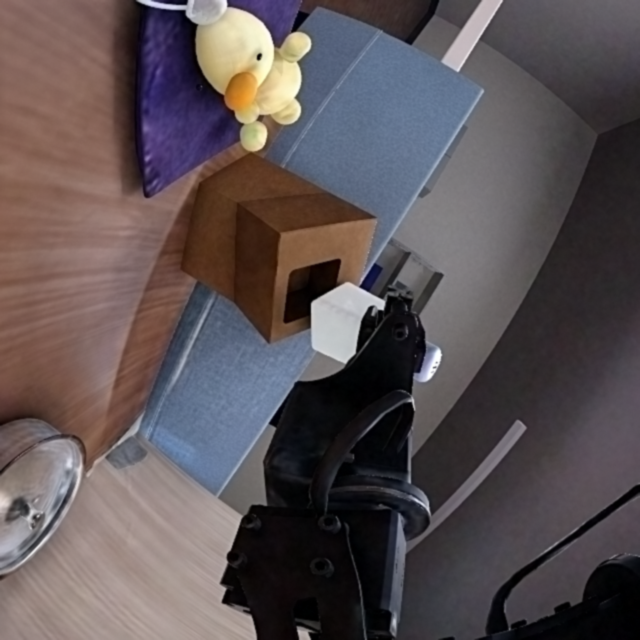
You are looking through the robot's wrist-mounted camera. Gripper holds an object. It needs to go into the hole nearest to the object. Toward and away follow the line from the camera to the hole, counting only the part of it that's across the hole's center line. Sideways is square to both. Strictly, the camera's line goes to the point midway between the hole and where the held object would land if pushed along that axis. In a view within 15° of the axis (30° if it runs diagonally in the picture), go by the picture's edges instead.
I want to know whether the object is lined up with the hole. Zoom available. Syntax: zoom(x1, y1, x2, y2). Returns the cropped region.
zoom(230, 180, 500, 450)
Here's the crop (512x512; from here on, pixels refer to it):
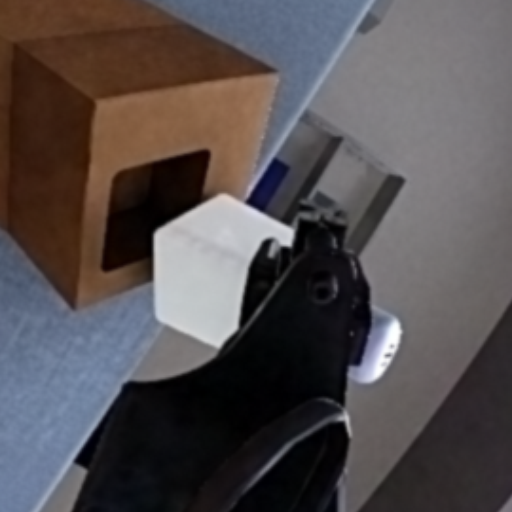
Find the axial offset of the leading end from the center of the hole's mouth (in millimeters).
6.2 mm
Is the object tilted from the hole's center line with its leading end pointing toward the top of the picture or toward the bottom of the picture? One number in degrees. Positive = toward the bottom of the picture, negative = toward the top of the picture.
13
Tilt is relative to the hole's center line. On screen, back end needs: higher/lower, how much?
Lower, 13°
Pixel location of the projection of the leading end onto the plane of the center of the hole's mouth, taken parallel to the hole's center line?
(175, 243)
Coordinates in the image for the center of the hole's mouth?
(156, 210)
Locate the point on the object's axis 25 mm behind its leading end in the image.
(247, 283)
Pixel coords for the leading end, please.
(187, 254)
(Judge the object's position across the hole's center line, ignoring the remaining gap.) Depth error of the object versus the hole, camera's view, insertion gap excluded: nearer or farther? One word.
farther
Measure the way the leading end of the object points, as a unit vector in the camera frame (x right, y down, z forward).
[-0.74, -0.38, 0.56]
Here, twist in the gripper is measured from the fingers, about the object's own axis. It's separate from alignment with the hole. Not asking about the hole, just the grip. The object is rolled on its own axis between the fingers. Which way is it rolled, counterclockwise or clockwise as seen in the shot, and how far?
Counterclockwise, 7°
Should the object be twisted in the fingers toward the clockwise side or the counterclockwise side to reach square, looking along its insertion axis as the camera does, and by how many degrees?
the clockwise side, 7 degrees
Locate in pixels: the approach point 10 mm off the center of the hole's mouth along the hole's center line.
(176, 227)
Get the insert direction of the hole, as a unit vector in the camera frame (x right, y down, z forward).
[-0.61, -0.57, 0.54]
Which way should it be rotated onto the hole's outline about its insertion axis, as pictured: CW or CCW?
CW
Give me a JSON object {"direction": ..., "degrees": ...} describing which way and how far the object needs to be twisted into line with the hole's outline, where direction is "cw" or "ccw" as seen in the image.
{"direction": "cw", "degrees": 4}
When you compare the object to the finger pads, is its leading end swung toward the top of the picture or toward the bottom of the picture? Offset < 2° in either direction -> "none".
none
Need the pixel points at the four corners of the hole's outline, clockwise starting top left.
(112, 172), (212, 146), (191, 242), (100, 275)
